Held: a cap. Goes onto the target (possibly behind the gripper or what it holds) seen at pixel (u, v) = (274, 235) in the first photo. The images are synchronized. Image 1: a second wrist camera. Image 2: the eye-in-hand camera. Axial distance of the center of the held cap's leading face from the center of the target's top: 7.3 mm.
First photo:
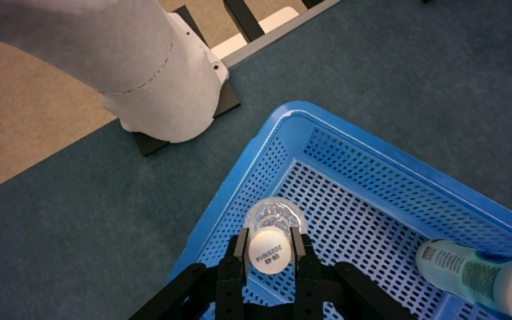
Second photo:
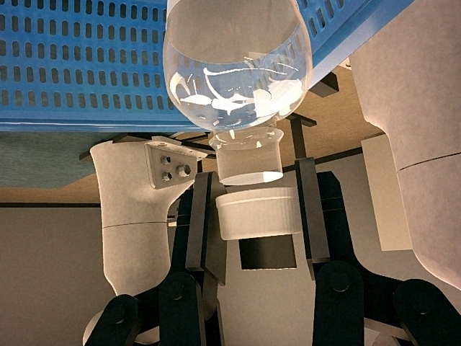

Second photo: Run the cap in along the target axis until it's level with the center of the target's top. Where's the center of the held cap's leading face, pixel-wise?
(255, 175)

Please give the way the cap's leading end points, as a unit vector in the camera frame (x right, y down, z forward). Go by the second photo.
[-0.10, -0.98, 0.19]

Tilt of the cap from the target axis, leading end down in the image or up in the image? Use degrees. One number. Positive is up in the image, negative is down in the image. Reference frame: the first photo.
0

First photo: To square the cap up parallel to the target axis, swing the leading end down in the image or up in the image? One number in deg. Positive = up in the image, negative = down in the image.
0

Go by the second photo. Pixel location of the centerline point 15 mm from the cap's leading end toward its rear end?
(262, 236)

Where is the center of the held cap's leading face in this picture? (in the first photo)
(270, 247)

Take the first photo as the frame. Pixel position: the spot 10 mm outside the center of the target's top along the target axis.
(273, 237)

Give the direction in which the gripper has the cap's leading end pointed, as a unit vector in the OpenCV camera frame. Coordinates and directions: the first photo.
[0.08, 0.17, 0.98]

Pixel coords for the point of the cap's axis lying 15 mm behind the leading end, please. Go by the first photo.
(269, 251)

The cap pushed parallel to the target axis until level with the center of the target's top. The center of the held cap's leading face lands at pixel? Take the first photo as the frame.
(270, 245)

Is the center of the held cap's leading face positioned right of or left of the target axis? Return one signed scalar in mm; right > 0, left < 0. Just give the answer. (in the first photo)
-3

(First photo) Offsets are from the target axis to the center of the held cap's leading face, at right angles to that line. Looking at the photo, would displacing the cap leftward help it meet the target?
No

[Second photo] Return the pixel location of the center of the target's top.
(250, 179)

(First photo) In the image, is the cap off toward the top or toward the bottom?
Bottom

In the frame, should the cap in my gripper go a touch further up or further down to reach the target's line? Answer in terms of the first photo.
up

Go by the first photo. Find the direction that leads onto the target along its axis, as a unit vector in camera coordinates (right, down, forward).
[0.09, 0.17, 0.98]

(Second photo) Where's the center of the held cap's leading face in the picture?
(257, 194)

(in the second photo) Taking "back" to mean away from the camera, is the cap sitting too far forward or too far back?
too far forward

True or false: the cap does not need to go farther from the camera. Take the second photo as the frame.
False

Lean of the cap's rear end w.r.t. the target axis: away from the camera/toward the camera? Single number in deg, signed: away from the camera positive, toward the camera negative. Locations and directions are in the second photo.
0
